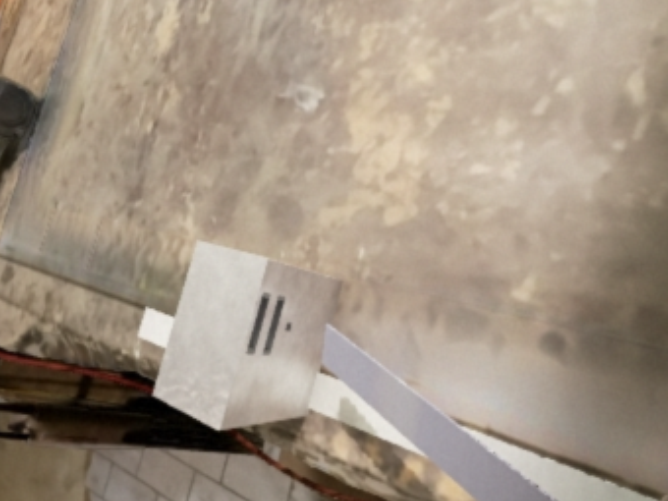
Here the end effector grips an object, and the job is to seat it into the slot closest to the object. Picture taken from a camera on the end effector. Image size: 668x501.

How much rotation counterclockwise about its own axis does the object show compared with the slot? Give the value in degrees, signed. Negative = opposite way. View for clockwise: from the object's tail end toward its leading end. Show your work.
Across its leading end, its midline runs from [322, 362] to [326, 323]
Matched to the slot, that would run from [315, 363] to [334, 323]
So it's rolled about 24° counterclockwise
Answer: 24
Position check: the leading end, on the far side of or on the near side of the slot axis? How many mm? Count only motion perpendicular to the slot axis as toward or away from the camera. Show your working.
Leading end at [324, 343], slot at [274, 325]
Gap along the axis ≈ 29.0 mm
Pushed straight in, it lands at [273, 326]
Its miss has a component of 0.0 px to the near side
Scale that way ≈ 1.3 px/mm
Offset = 0.0 / 1.3 = 0.0 mm
Answer: 0.0 mm
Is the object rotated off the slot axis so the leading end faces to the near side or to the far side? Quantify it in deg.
13° to the far side
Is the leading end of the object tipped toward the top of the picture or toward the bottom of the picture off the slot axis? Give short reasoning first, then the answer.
Leading end at [324, 343]
50 mm back along its center line: [405, 410]
If it were straight, that would be at [432, 380]
The difference has a component of 36.4 px toward the bottom of the picture
At about 2.79 px/mm, that's 36.4 / 2.79 = 13.0 mm
Its tail end leans asin(13.0 / 50) = 15° that way, so its leading end points toward the top of the picture
Answer: up
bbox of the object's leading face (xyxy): [321, 323, 327, 363]
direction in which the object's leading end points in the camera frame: [-0.61, -0.34, 0.72]
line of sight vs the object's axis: 48°
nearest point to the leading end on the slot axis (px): [325, 342]
